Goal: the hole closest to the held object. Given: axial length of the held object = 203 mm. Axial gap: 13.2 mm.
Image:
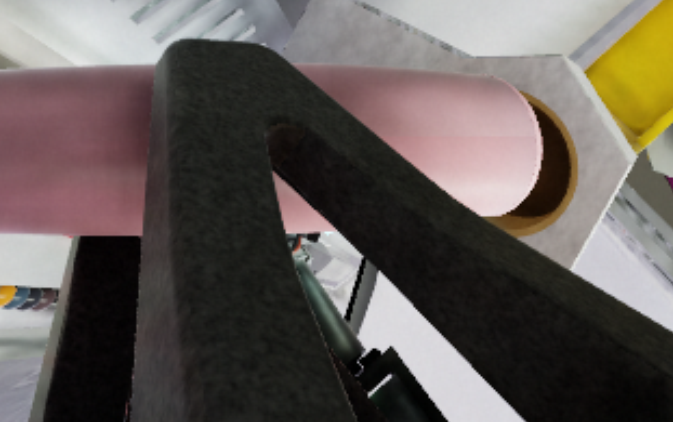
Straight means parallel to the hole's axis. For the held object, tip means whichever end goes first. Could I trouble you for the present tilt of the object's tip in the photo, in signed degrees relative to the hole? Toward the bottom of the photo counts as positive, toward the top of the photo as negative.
-2°
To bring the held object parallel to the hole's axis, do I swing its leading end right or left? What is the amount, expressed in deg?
22° left
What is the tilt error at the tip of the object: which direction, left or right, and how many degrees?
Right, 22°
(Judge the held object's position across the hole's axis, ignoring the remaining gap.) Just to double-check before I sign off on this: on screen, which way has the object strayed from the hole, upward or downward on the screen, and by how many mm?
Upward, 4.6 mm
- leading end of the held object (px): [486, 140]
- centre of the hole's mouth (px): [503, 160]
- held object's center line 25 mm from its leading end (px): [402, 148]
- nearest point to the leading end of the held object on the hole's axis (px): [488, 163]
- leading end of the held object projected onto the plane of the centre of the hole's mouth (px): [501, 139]
